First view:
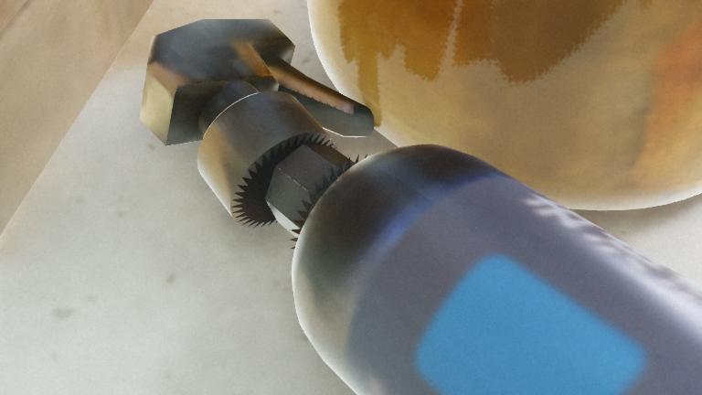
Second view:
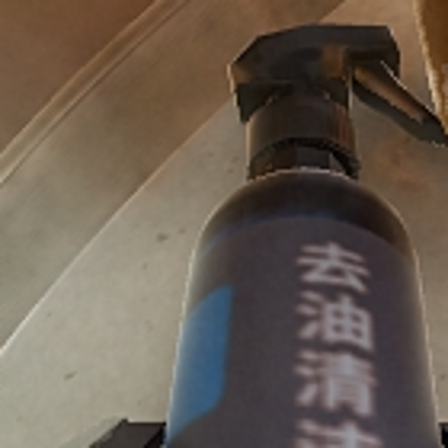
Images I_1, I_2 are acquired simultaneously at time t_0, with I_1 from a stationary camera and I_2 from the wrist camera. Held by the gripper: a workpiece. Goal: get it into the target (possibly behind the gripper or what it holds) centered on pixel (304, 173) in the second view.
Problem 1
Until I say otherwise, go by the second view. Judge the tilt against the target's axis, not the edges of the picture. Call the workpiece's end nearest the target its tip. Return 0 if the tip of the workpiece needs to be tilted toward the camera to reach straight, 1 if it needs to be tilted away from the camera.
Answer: 0
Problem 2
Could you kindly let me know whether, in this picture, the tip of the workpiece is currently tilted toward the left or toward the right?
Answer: The tip is tilted toward the right.
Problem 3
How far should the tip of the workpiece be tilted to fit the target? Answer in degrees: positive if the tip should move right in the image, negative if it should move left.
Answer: -2.6°
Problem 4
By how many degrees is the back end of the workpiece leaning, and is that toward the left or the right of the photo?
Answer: 2.6°, toward the left.
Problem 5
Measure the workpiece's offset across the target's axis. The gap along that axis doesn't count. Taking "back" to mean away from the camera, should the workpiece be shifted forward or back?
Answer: back
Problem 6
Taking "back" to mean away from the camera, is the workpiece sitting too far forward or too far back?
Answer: too far forward
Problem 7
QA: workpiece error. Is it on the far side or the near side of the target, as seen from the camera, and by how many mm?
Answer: Near side, 4 mm
